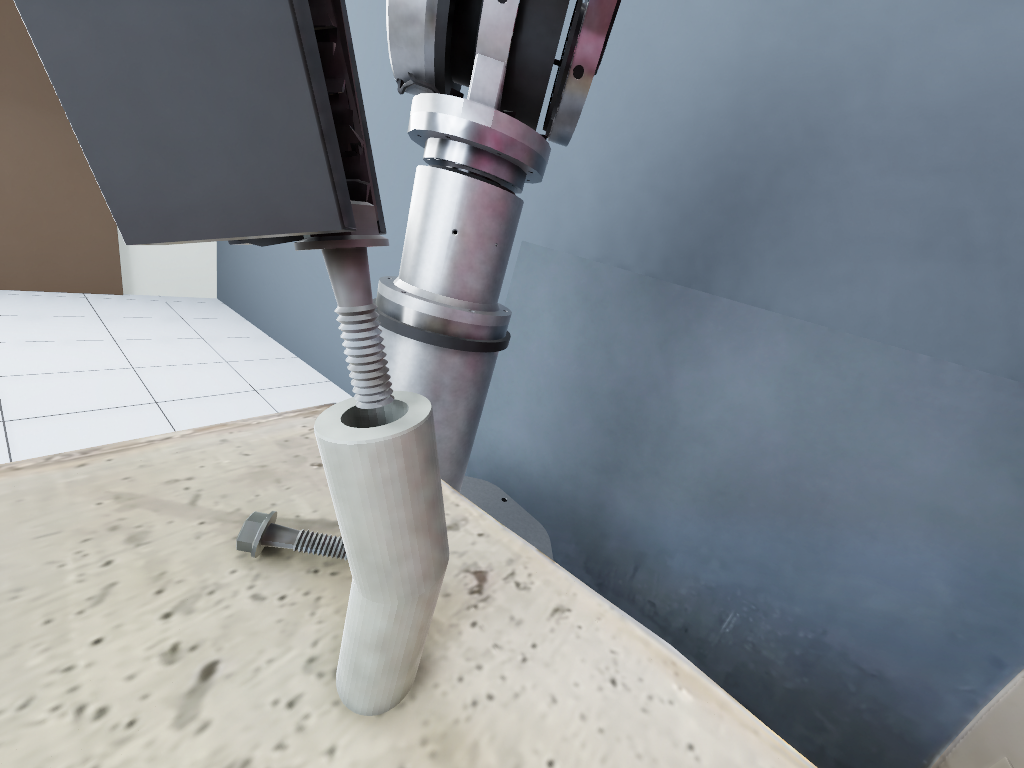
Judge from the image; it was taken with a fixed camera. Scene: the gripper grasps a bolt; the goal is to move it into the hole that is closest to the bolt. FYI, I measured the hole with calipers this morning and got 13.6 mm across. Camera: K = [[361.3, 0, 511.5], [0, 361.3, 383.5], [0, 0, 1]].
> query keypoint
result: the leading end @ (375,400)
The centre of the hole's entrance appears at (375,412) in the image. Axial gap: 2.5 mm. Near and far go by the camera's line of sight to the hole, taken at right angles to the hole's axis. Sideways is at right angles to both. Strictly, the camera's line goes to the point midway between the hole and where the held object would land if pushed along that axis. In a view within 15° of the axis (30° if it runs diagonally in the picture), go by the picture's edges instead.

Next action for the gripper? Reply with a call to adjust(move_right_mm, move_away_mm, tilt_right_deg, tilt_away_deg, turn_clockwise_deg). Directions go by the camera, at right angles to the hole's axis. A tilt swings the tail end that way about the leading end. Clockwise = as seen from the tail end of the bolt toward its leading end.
adjust(-0.4, -0.1, 1, -1, 0)
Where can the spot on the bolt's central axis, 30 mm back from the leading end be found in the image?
(344,248)
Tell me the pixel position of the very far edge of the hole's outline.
(373,400)
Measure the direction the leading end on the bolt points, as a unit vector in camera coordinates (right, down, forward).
[0.05, 0.93, 0.37]
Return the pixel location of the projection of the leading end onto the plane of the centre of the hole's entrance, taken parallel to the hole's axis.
(377,411)
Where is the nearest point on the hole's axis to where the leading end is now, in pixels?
(373,401)
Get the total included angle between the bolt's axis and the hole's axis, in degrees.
2°
